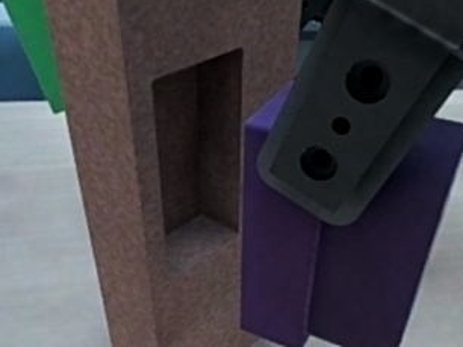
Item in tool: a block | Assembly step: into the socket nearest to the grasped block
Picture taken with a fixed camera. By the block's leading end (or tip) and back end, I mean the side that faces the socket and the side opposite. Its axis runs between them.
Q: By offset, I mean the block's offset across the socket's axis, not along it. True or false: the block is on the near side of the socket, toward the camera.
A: True
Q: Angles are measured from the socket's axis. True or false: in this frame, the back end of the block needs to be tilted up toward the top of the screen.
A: False
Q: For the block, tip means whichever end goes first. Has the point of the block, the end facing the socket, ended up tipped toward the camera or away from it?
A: Toward the camera
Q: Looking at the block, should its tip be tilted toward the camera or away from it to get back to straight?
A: away
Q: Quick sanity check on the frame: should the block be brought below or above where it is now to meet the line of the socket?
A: Above
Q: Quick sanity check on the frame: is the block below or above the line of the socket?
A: Below
